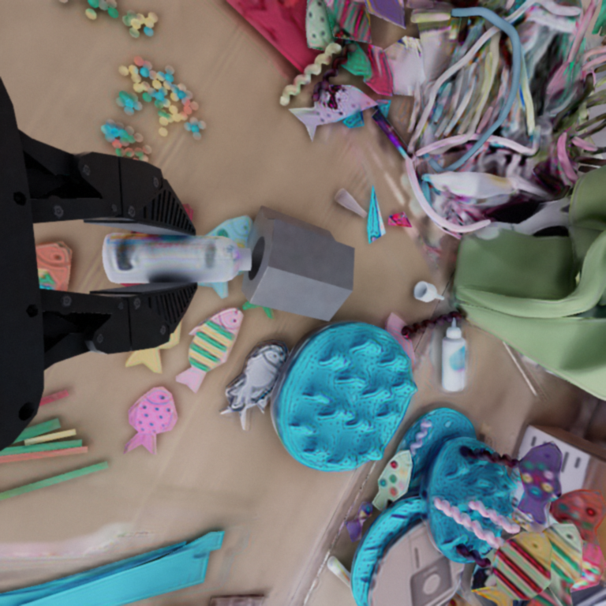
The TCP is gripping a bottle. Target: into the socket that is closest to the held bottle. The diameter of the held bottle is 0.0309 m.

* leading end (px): (250, 259)
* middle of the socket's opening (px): (256, 258)
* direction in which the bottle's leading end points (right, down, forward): [0.95, -0.04, 0.30]
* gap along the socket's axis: 3.4 mm
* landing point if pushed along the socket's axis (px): (254, 260)
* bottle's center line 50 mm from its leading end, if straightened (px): (174, 237)
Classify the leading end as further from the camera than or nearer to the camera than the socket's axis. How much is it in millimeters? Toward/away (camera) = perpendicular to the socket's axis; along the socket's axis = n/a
Can't tell exactly from this view: somewhere between 6.0 mm nearer and 6.0 mm further. A closer look or another angle would help.
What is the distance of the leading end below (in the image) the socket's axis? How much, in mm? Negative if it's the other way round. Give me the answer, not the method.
2.0
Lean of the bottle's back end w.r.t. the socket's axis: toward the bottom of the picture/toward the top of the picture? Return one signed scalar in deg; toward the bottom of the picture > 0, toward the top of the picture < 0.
16
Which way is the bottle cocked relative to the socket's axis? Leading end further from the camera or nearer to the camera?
nearer
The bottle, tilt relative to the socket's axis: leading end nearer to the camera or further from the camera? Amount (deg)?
nearer, 5°
